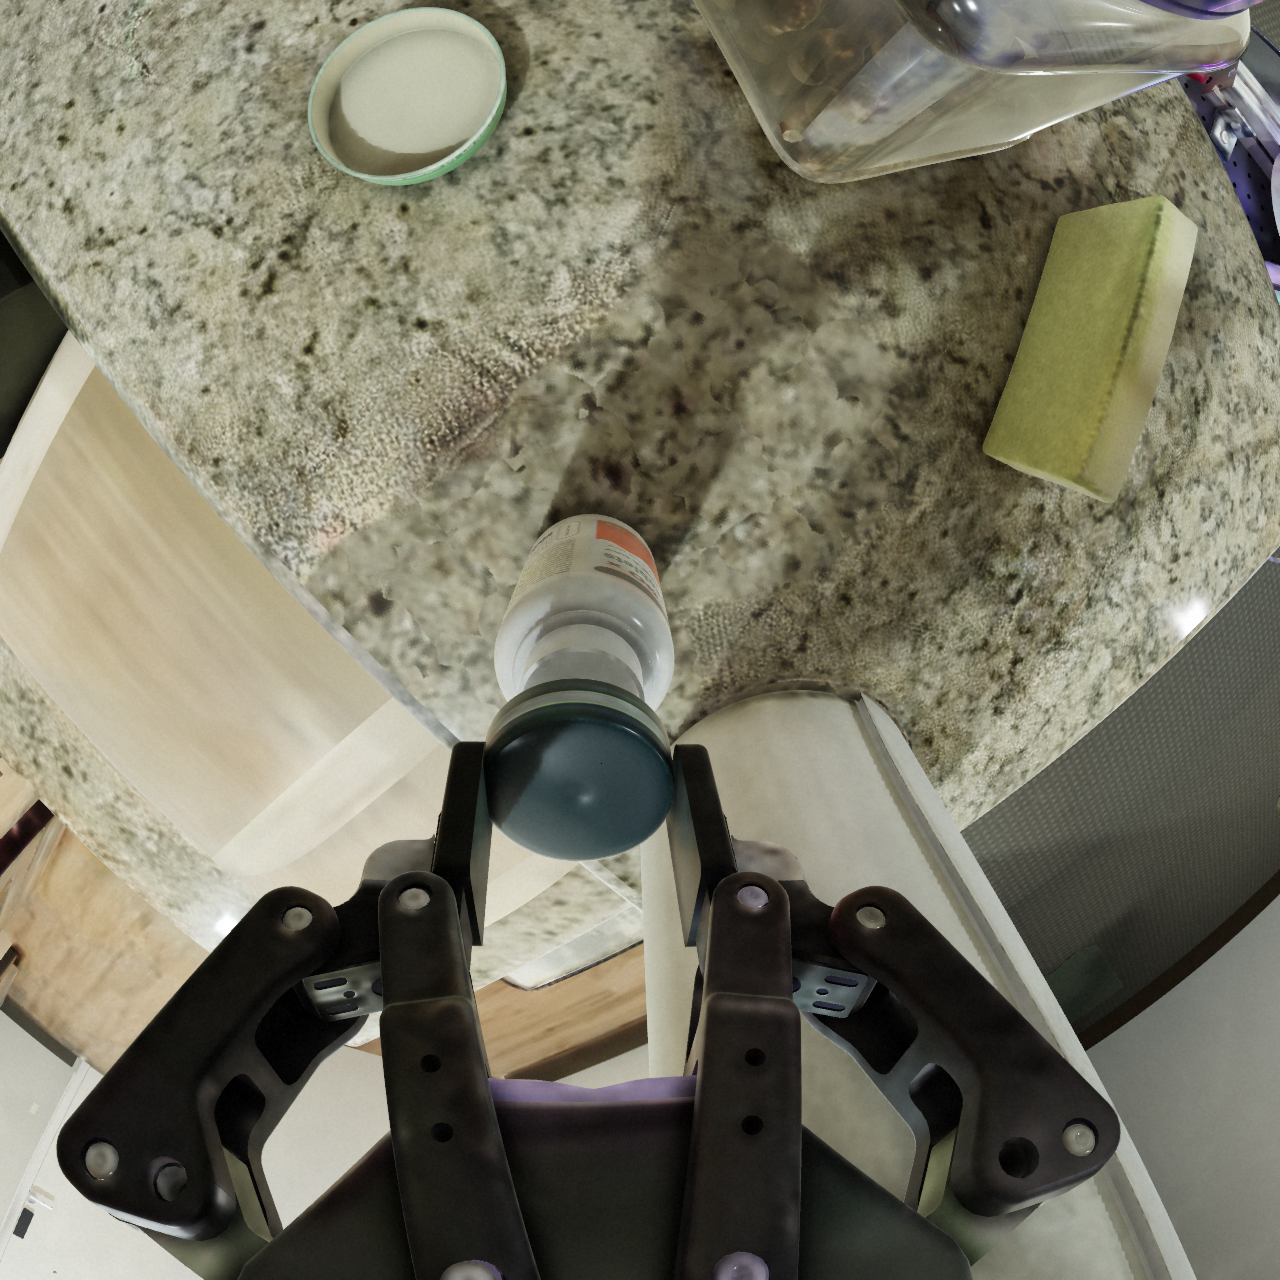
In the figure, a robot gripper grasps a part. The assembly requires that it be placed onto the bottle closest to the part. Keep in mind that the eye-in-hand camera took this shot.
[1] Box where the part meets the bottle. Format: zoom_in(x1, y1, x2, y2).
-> zoom_in(430, 550, 720, 840)
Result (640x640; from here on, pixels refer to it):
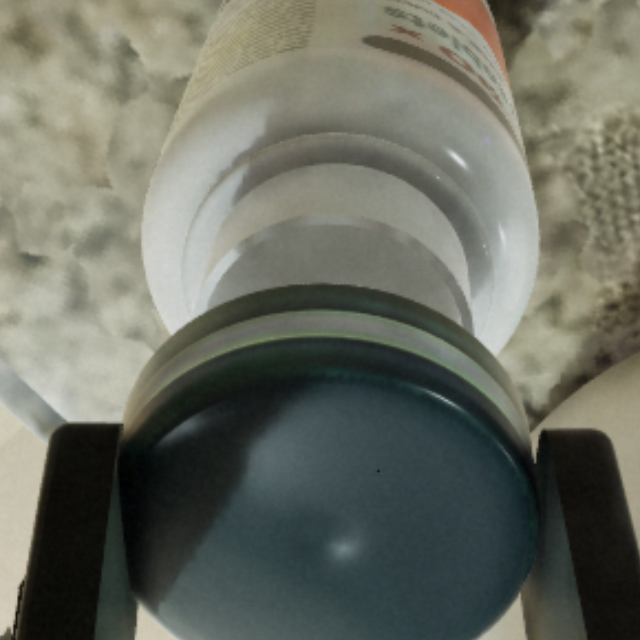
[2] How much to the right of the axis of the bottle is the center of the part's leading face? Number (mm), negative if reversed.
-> 0.1
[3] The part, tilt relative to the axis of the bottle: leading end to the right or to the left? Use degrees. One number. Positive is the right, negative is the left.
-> -1.3
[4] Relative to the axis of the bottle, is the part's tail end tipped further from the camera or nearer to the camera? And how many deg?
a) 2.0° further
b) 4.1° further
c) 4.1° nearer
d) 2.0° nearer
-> b
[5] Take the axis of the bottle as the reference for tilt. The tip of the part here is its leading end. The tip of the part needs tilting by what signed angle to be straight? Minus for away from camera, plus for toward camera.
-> -4.1°
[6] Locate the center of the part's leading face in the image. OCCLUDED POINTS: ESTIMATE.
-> (325, 455)
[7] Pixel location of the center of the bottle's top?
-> (332, 343)
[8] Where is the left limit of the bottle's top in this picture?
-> (190, 332)
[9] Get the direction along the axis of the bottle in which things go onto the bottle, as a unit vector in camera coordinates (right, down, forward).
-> [-0.04, -0.40, 0.92]
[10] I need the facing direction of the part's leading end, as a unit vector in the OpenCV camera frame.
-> [-0.06, -0.46, 0.88]
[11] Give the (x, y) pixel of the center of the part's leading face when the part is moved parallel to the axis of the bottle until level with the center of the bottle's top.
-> (333, 344)
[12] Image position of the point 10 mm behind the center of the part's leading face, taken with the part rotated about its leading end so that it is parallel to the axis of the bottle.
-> (321, 515)
